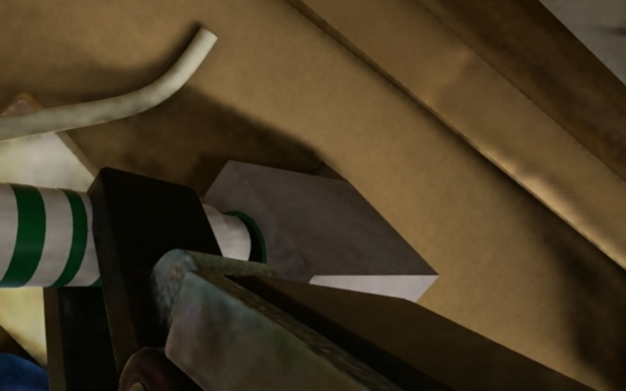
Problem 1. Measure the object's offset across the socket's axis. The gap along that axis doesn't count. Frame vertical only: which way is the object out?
Toward the top
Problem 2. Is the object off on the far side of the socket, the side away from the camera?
No
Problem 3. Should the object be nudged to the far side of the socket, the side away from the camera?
Yes
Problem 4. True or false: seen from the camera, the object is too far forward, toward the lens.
True
